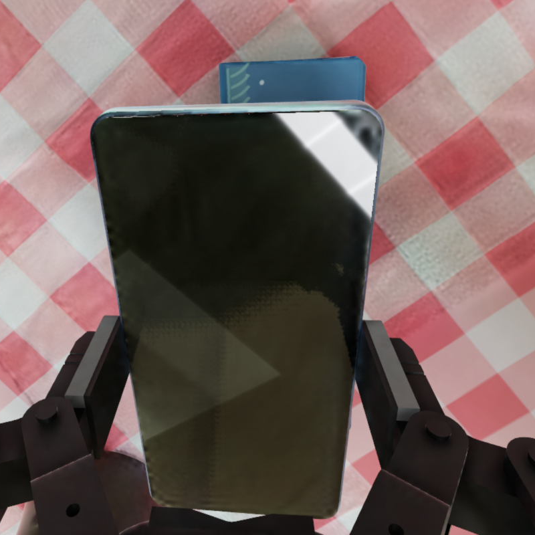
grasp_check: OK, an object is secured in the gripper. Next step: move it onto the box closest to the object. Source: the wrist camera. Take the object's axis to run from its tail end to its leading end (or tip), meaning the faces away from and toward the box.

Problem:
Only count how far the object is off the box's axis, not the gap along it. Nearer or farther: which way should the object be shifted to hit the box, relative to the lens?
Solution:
Nearer

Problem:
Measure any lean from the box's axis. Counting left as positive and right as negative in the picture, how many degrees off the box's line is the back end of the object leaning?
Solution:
2°

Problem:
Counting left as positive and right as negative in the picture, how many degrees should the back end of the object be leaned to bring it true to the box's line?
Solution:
-2°

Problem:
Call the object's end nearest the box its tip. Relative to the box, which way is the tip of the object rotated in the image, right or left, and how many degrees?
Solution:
Right, 2 degrees

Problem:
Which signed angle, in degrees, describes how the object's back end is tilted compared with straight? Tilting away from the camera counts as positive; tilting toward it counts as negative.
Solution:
+8°

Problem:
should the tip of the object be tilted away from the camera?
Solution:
yes

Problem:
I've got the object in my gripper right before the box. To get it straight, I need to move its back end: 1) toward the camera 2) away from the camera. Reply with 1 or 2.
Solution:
1

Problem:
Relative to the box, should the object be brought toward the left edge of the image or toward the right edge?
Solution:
It should be brought toward the right edge.
